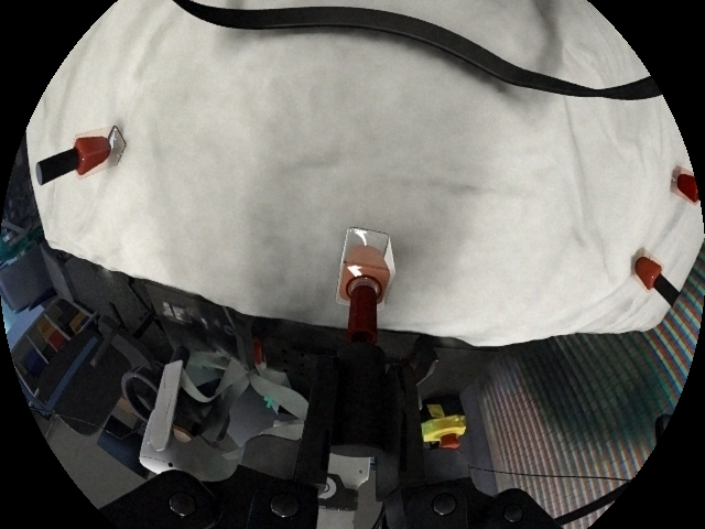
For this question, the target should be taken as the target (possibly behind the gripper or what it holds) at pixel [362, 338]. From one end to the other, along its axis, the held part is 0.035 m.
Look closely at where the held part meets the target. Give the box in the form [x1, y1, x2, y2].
[240, 260, 490, 510]
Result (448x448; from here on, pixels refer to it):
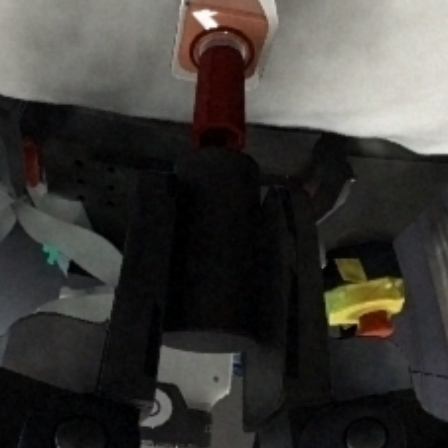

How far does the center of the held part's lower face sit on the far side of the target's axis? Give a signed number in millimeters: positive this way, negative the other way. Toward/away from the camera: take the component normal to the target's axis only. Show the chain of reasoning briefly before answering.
Leading end at [217, 171], target at [218, 140]
Gap along the axis ≈ 11.9 mm
Pushed straight on, it lands at [219, 127]
Its miss has a component of 13.2 px towards the camera
Scale that way ≈ 2.99 px/mm
Offset = 13.2 / 2.99 = 4.4 mm
Answer: -4.4

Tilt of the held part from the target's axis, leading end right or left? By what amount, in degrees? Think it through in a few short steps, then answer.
Leading end at [217, 171]
30 mm back along its center line: [207, 317]
If it were straight, that would be at [210, 316]
The difference has a component of 2.5 px left
At about 6.43 px/mm, that's 2.5 / 6.43 = 0.4 mm
Its rear end leans asin(0.4 / 30) = 1° that way, so its leading end points right
Answer: 1° right

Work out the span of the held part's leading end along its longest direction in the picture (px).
85

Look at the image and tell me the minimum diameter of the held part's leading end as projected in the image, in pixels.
49

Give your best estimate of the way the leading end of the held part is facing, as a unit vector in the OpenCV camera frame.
[0.07, -0.54, 0.84]

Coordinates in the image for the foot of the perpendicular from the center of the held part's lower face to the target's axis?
[216, 184]

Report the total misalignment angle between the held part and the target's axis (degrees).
1
